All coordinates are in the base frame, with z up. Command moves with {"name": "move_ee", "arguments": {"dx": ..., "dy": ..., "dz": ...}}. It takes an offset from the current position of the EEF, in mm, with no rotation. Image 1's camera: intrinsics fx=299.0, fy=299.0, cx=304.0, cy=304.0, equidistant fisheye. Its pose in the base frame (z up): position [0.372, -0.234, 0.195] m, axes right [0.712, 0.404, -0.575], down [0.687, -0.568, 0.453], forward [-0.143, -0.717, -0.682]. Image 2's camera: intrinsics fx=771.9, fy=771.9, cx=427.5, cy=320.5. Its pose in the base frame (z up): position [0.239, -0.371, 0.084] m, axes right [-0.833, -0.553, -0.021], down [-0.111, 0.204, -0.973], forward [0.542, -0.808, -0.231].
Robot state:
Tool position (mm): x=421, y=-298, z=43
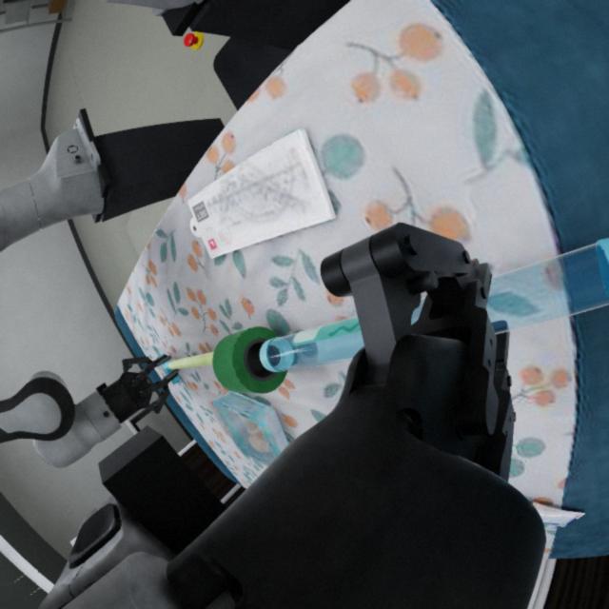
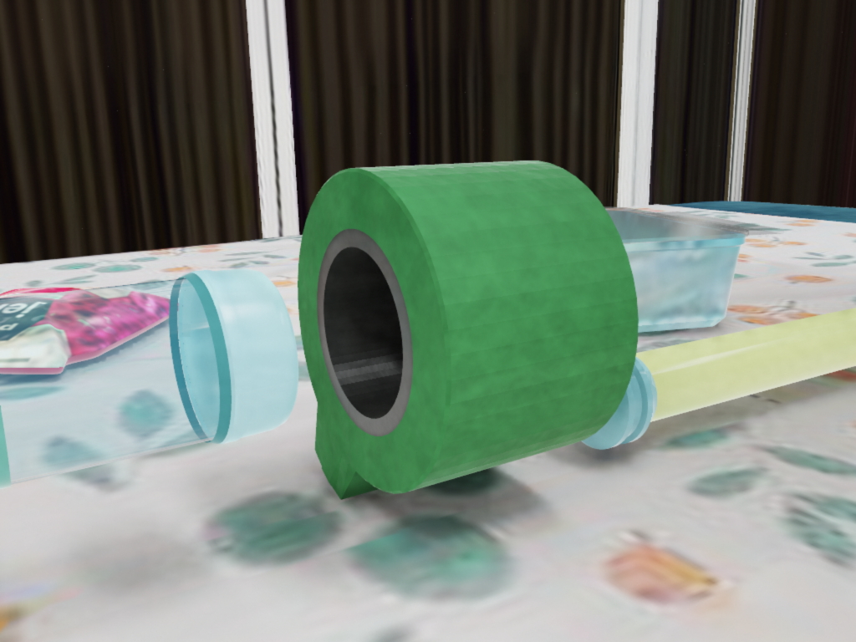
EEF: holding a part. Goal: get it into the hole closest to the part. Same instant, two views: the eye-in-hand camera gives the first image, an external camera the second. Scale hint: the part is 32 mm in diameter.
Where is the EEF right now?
x=421, y=-298, z=43
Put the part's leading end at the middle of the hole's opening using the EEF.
{"name": "move_ee", "arguments": {"dx": -6, "dy": -20, "dz": -1}}
